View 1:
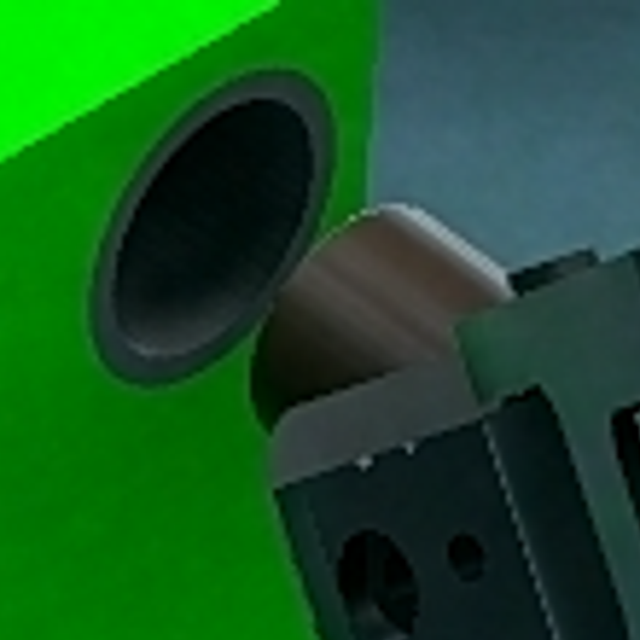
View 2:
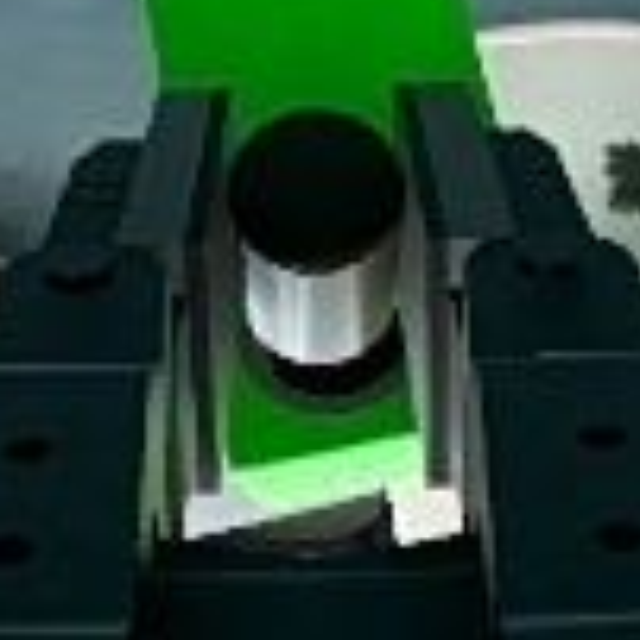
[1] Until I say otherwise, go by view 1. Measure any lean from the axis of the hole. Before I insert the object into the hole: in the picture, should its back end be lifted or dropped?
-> Lifted
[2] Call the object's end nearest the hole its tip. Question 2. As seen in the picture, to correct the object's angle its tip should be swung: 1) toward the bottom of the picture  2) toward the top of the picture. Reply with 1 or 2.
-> 1
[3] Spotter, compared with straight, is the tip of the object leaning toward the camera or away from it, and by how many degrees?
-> Away from the camera, 4°
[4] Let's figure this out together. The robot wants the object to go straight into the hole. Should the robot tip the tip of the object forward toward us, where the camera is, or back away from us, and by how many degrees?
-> Forward toward us, 4 degrees.
